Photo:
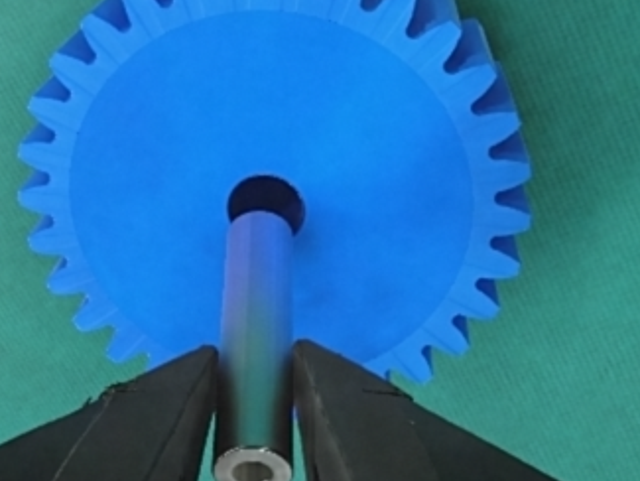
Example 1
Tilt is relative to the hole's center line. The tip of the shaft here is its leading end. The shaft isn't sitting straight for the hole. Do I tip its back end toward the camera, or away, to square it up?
Toward
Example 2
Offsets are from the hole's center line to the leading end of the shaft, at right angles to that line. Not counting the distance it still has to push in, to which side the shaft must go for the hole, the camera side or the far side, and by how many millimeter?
To the camera side, 2.9 mm.
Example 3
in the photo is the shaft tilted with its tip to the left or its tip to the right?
left
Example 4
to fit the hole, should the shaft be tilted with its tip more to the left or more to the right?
right
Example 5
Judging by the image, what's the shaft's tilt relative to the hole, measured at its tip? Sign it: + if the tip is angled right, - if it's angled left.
-8°
